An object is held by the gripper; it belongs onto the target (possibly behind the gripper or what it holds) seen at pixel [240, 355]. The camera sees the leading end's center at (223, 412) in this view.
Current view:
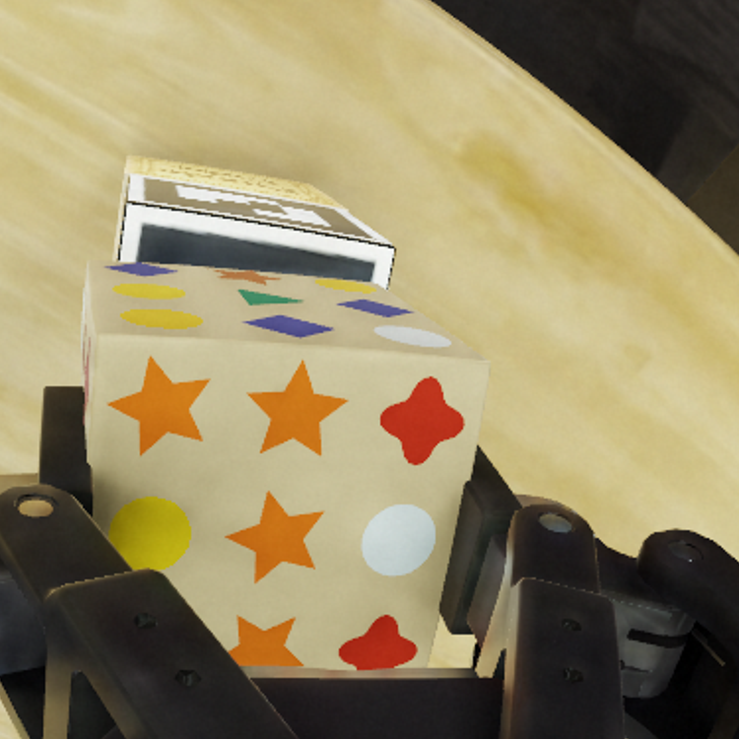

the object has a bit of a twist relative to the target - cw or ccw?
ccw
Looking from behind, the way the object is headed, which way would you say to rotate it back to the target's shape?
Clockwise.
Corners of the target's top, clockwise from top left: (123, 200), (398, 245), (342, 498), (87, 461)
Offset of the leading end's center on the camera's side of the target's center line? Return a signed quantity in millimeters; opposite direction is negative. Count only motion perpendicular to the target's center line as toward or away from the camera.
-6.9
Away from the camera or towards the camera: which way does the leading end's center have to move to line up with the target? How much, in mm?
6.9 mm towards
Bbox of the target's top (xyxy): [87, 200, 398, 498]
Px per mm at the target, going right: 4.9
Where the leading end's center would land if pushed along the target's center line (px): (219, 394)
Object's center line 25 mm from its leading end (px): (243, 458)
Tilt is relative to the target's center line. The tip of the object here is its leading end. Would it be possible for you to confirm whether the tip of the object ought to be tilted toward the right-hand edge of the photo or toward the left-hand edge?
It ought to be tilted toward the right-hand edge.
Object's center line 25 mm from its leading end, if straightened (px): (233, 460)
